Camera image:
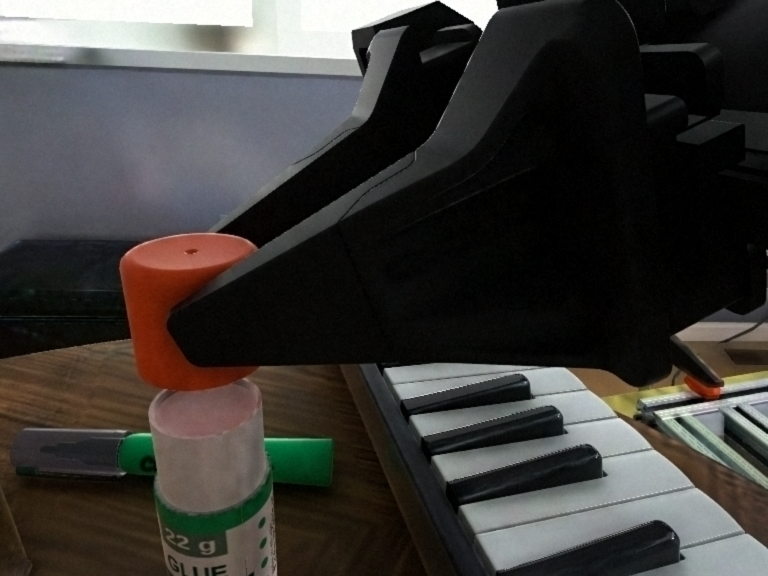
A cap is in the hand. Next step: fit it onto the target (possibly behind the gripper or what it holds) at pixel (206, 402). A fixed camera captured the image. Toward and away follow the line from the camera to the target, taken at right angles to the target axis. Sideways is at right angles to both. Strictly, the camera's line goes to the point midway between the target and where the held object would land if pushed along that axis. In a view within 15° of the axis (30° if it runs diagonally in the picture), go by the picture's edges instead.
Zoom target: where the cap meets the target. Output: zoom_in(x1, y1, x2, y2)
zoom_in(60, 200, 360, 500)
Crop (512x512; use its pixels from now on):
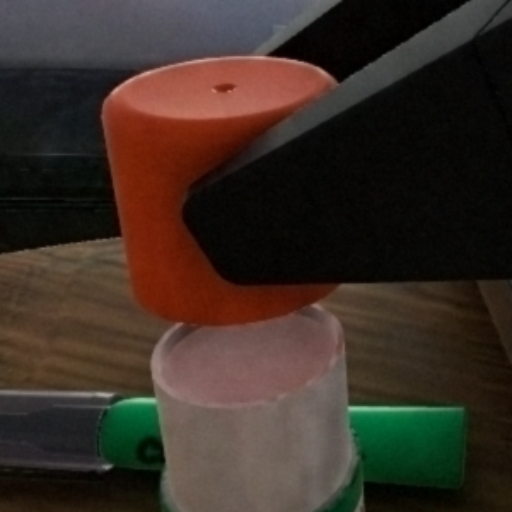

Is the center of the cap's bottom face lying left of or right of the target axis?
right

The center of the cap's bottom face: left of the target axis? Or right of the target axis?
right

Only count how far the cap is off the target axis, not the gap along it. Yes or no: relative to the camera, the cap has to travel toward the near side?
Yes

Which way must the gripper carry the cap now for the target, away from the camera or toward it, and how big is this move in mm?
Toward the camera, 1.9 mm.

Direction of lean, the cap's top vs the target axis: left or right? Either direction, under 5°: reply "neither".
neither

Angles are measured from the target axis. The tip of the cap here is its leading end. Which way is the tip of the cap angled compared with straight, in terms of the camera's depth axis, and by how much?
Toward the camera, 2°

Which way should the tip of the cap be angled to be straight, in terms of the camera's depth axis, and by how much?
Away from the camera, 2°
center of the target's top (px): [250, 346]
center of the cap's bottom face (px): [247, 267]
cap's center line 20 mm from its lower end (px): [227, 114]
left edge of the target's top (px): [149, 362]
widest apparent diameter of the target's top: 196 px
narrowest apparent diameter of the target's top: 109 px
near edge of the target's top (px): [256, 406]
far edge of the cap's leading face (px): [242, 220]
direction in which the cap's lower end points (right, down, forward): [-0.02, 0.92, 0.39]
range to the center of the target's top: 12.1 cm
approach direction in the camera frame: [-0.05, 0.91, 0.41]
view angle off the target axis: 54°
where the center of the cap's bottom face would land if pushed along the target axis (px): [254, 336]
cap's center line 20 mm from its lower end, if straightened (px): [231, 116]
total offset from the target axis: 2.0 mm
